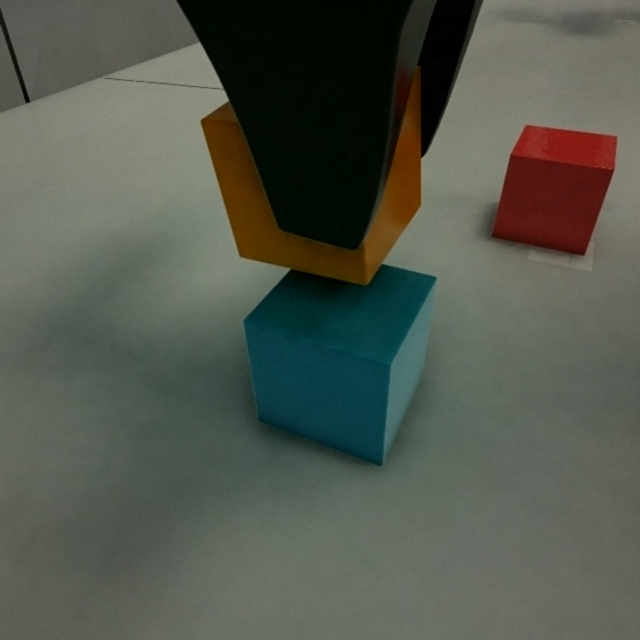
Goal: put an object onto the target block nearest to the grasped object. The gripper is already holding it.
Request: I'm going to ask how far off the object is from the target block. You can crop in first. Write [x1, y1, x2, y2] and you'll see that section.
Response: [190, 120, 520, 450]
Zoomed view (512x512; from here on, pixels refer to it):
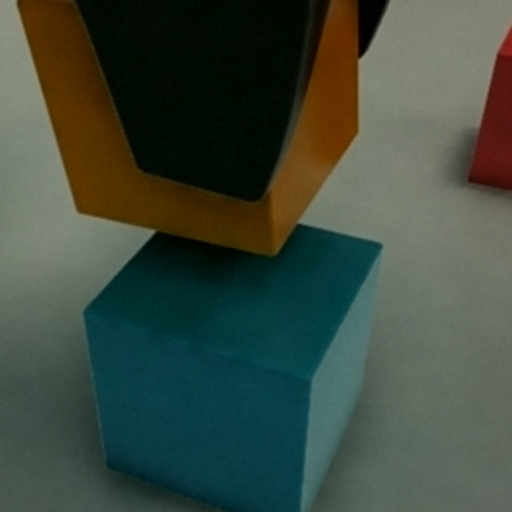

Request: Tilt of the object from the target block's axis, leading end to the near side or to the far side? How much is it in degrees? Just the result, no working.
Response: 4° to the far side

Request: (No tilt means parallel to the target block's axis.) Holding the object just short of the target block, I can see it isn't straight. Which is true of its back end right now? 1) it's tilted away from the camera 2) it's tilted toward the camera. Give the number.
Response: 2

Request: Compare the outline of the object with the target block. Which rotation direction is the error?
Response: Clockwise

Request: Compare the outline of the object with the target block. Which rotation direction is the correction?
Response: Counterclockwise

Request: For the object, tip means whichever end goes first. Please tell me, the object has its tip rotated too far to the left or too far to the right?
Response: Too far to the right.

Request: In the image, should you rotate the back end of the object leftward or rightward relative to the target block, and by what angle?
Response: Rightward, 6°

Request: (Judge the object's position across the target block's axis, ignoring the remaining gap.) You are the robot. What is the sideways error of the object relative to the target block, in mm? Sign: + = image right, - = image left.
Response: -3.6 mm

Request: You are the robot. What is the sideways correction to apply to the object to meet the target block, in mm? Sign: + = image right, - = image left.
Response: +3.6 mm

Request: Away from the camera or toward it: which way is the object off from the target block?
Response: away

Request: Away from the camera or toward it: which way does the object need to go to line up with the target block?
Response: toward
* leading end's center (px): [220, 173]
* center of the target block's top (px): [240, 273]
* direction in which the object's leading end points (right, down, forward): [0.13, 0.73, 0.67]
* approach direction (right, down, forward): [0.02, 0.78, 0.62]
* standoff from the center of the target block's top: 8.4 mm
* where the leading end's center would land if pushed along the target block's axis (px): [220, 211]
